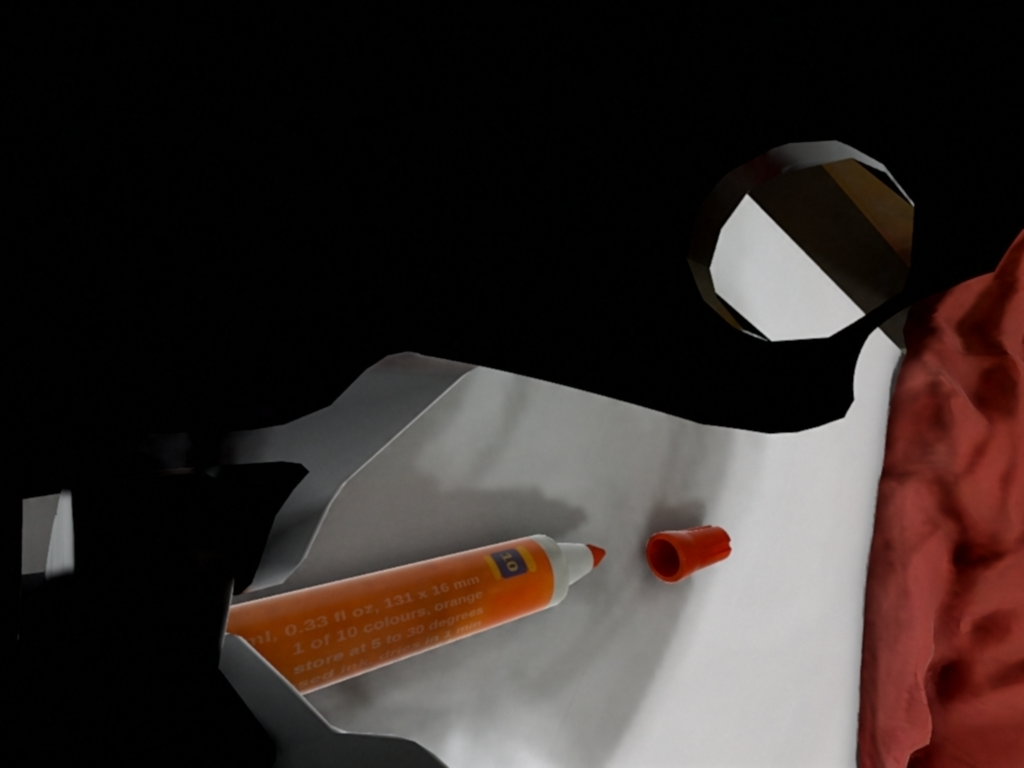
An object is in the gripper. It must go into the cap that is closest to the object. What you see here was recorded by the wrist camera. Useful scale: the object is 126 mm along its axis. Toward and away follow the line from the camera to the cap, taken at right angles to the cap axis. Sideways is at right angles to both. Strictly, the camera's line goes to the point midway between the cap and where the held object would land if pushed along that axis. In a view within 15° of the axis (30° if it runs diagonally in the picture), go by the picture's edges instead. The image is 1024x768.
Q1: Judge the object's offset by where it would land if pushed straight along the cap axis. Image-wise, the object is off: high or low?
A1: High
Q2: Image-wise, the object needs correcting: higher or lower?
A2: Lower
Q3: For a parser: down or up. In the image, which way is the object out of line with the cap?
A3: up
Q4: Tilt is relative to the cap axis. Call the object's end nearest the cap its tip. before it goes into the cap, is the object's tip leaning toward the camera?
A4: no
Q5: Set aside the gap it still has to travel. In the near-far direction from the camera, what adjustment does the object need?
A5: Move it farther from the camera.
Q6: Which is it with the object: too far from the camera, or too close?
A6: Too close to the camera, 5.4 mm.
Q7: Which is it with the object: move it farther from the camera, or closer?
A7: Move it farther from the camera, 5.4 mm.
